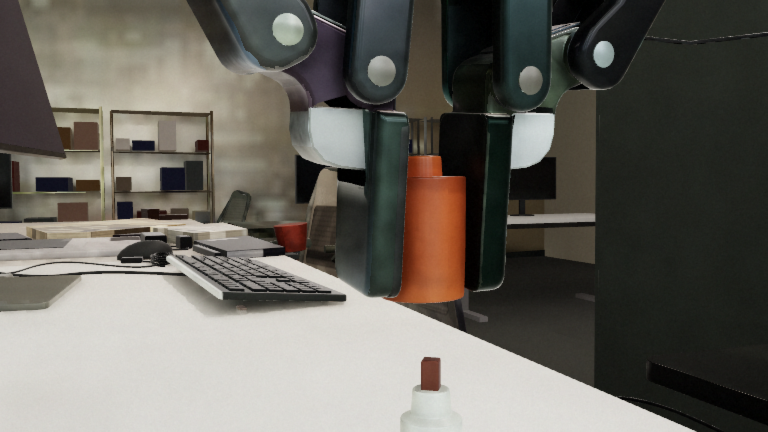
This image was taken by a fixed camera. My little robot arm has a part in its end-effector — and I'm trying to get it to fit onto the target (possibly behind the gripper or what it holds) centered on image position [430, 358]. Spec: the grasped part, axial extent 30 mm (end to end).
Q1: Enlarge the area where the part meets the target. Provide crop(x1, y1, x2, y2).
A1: crop(260, 120, 520, 380)
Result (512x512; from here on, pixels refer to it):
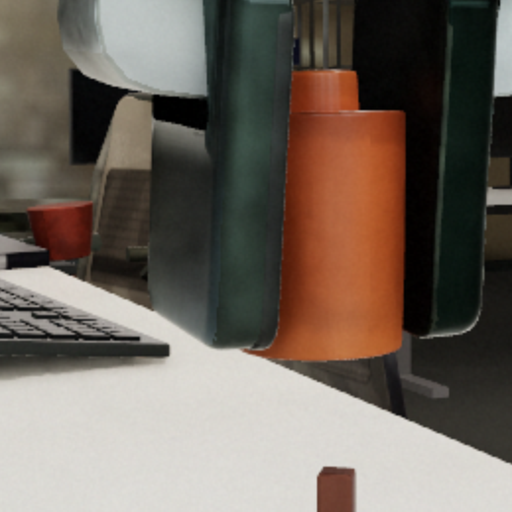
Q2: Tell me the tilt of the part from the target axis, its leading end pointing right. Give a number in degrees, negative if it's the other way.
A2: 1
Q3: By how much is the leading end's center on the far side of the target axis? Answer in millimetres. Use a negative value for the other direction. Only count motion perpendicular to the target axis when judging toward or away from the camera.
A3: 10.2
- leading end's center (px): x=318, y=347
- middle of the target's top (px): x=336, y=470
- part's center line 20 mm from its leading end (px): x=315, y=165
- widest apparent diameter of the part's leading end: 166 px
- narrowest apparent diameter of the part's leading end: 27 px
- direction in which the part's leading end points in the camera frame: [0.02, 1.00, 0.05]
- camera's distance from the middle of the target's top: 14.5 cm
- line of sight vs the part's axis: 81 deg
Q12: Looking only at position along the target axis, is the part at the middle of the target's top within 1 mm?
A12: no
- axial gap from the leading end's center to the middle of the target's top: 11.1 mm
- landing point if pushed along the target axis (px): x=319, y=447
